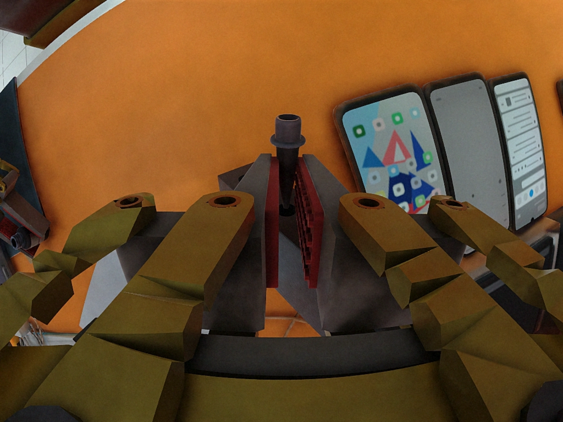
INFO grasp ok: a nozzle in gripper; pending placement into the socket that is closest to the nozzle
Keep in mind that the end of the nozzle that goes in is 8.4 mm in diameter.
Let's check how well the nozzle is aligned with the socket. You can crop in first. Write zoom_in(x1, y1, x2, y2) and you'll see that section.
zoom_in(240, 150, 350, 260)
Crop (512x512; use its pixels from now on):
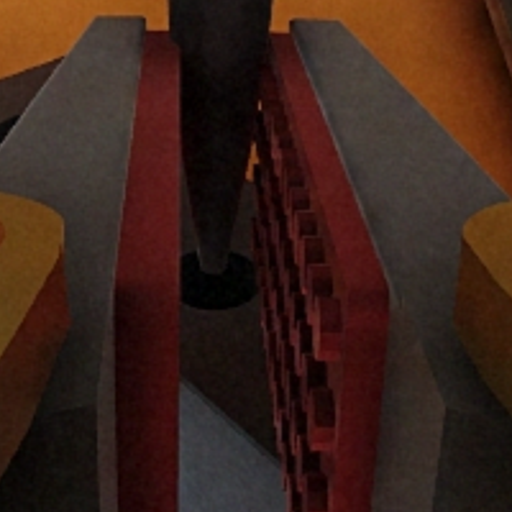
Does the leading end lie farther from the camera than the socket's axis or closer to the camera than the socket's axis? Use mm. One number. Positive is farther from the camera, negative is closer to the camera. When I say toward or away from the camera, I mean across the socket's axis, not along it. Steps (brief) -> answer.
Leading end at [212, 269], socket at [213, 278]
Gap along the axis ≈ 5.6 mm
Pushed straight in, it lands at [211, 313]
Its miss has a component of 35.0 px closer to the camera
Scale that way ≈ 6.37 px/mm
Offset = 35.0 / 6.37 = 5.5 mm
So: -5.5
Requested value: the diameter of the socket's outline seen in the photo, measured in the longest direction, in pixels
98 px
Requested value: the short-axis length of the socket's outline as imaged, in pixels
61 px
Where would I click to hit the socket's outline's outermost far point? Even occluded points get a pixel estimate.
[214, 248]
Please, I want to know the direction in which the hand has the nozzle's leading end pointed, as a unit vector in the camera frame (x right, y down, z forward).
[-0.01, 0.79, 0.62]
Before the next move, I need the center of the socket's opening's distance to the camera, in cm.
12.5 cm
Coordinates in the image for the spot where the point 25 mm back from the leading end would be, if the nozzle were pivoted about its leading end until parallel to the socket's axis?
[218, 37]
